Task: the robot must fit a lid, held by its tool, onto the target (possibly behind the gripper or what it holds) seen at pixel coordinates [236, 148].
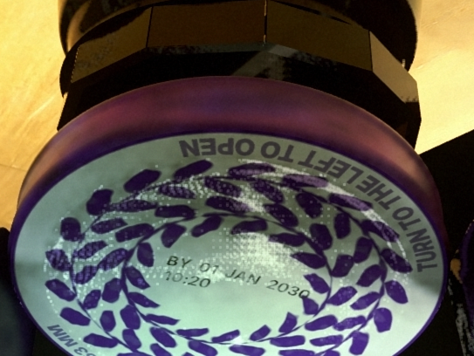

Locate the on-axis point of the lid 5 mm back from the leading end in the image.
(226, 270)
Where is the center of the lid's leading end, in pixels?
(227, 244)
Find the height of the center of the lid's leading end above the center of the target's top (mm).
15.9
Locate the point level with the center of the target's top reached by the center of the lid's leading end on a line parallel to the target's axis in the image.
(232, 155)
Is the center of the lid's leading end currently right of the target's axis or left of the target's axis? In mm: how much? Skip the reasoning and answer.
0.6 mm left
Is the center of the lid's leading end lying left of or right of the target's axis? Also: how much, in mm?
0.6 mm left
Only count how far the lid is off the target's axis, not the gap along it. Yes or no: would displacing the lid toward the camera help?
Yes
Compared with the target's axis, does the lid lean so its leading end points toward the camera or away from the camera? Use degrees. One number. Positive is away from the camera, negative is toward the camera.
+22
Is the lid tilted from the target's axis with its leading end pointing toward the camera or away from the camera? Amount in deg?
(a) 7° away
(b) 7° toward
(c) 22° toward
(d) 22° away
d
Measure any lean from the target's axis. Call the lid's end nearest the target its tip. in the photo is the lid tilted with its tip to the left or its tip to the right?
left
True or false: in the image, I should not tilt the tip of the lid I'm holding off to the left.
True
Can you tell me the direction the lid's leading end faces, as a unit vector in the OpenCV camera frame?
[0.03, -0.60, 0.80]
